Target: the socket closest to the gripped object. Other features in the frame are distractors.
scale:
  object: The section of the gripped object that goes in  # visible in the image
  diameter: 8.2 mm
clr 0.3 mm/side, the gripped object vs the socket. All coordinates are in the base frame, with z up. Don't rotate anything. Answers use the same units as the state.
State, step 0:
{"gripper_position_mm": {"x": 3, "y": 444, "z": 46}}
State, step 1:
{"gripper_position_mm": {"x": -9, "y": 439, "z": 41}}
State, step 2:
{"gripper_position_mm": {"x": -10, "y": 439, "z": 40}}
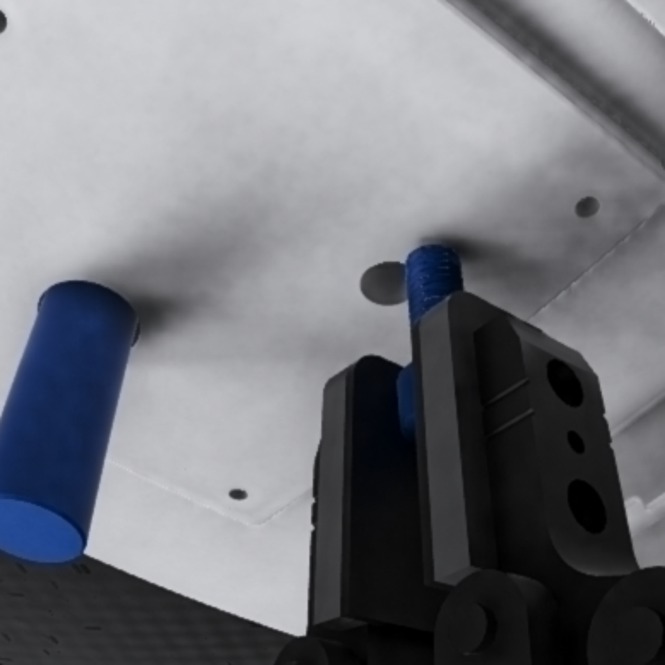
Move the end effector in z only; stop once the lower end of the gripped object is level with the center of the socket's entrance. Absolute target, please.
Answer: {"x": -10, "y": 439, "z": 38}
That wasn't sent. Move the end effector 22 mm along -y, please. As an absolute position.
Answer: {"x": -10, "y": 417, "z": 40}
